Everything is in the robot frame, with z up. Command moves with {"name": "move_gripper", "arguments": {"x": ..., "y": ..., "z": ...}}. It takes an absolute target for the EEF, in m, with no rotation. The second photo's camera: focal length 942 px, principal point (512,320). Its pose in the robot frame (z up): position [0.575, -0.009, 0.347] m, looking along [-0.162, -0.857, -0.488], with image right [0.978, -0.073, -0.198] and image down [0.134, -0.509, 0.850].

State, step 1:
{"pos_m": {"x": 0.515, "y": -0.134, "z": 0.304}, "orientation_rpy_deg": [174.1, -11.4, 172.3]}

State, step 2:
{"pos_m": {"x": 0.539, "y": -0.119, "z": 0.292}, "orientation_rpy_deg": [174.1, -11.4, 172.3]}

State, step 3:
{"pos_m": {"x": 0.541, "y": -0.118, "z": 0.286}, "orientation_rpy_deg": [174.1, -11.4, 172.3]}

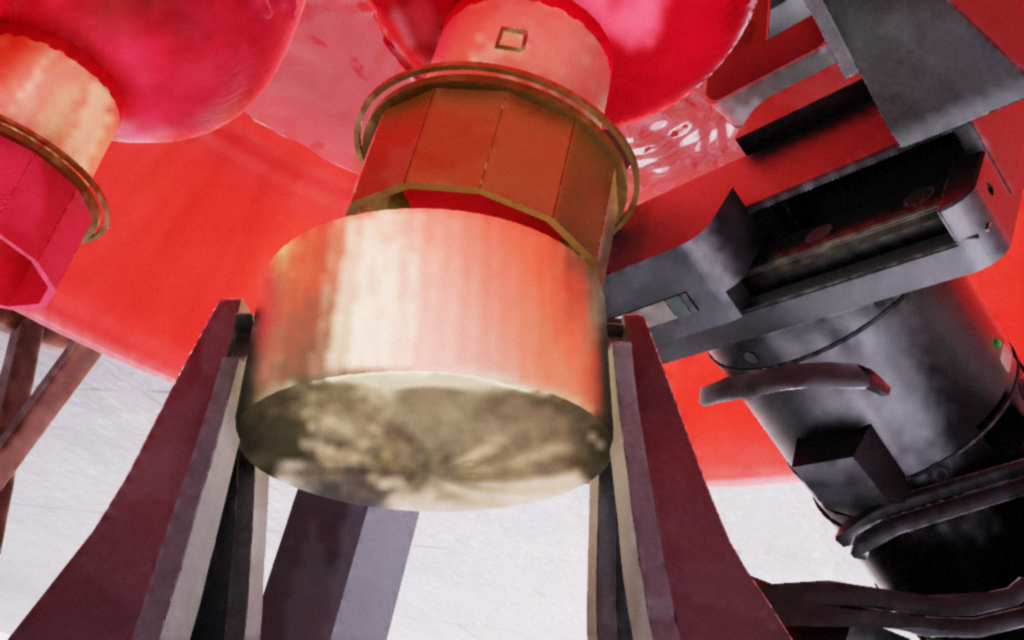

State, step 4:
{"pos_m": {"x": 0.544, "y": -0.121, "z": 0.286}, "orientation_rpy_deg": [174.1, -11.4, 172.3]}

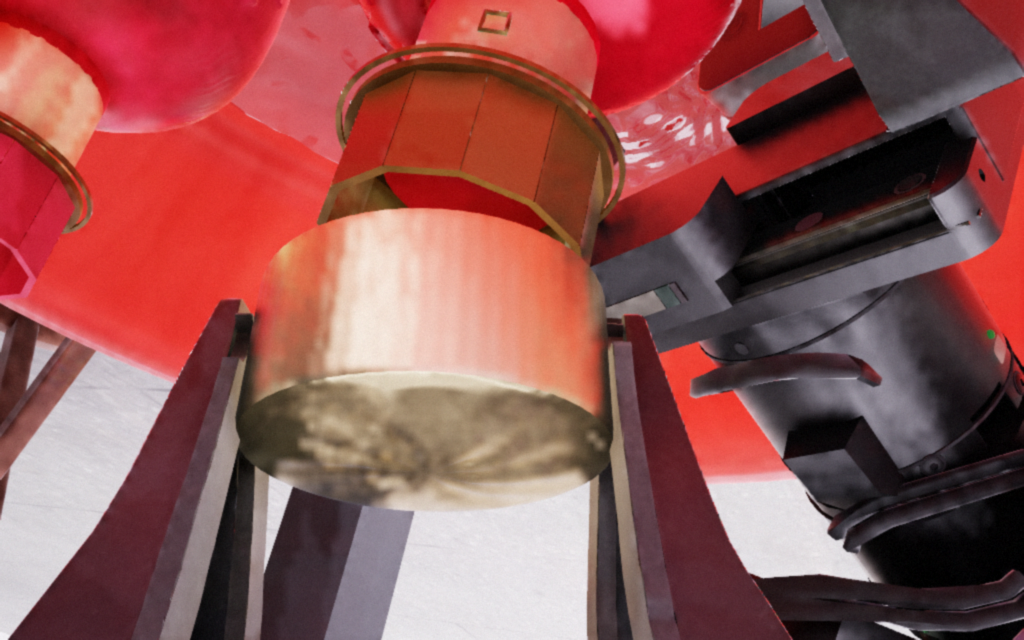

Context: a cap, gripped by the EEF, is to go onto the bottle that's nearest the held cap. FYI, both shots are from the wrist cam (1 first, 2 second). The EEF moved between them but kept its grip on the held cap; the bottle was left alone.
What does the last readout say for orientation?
[174.1, -11.4, 172.3]
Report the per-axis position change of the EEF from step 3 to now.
{"x": 0.003, "y": -0.003, "z": 0.000}
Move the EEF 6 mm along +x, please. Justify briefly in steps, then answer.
Now at {"x": 0.544, "y": -0.121, "z": 0.286}
Move by {"x": 0.006, "y": 0.000, "z": 0.000}
x: 0.544 + 0.006 = 0.550
y: -0.121 + 0.000 = -0.121
z: 0.286 + 0.000 = 0.286
So: {"name": "move_gripper", "arguments": {"x": 0.550, "y": -0.121, "z": 0.286}}
